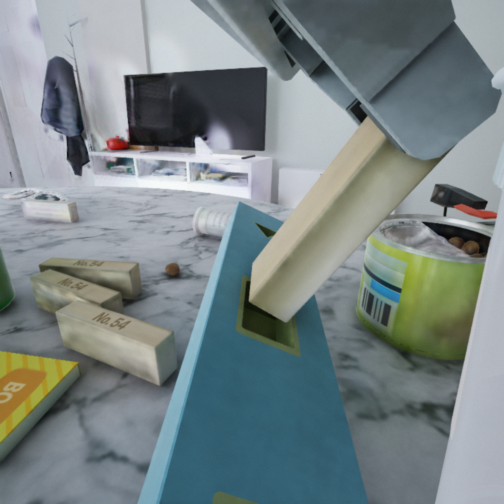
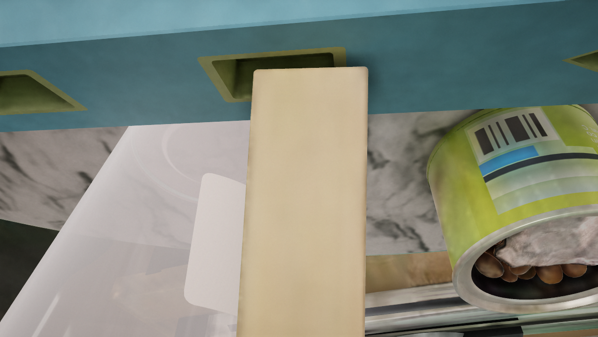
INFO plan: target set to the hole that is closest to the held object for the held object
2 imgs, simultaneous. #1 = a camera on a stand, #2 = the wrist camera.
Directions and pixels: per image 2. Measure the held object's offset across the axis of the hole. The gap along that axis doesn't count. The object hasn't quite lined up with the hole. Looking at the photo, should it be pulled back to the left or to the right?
It should be pulled back to the left.

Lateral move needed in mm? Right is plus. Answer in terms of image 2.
-8.4 mm

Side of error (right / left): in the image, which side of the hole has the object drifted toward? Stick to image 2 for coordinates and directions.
Right

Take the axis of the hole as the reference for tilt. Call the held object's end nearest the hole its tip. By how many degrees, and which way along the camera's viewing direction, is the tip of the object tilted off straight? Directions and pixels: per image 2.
8° toward the camera

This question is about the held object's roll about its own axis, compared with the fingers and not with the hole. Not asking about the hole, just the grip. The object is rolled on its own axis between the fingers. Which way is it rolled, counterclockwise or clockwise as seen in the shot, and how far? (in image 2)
Counterclockwise, 9°

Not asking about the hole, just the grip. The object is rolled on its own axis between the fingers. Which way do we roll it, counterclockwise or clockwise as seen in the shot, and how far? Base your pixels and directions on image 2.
Clockwise, 9°

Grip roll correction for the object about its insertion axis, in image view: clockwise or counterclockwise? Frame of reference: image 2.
clockwise

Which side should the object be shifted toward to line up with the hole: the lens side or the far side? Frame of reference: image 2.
the far side
